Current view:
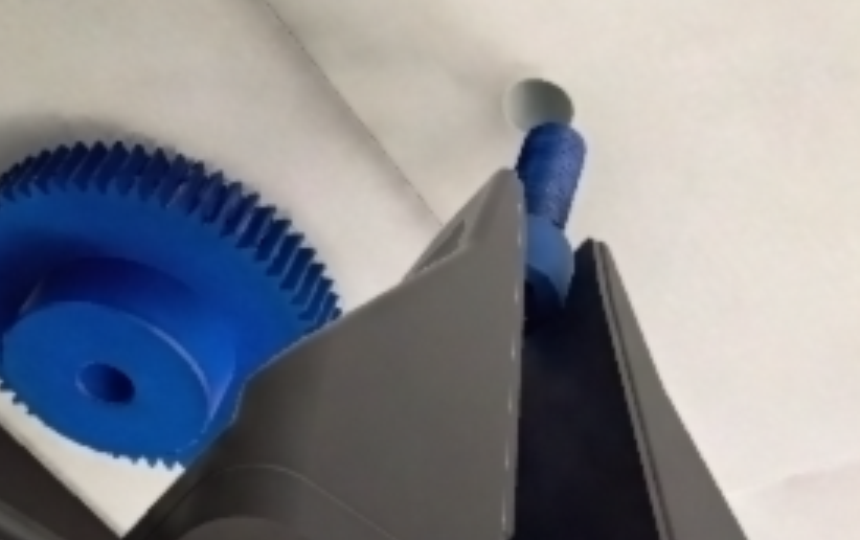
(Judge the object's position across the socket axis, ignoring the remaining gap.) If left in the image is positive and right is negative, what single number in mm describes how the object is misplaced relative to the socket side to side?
-3.6 mm
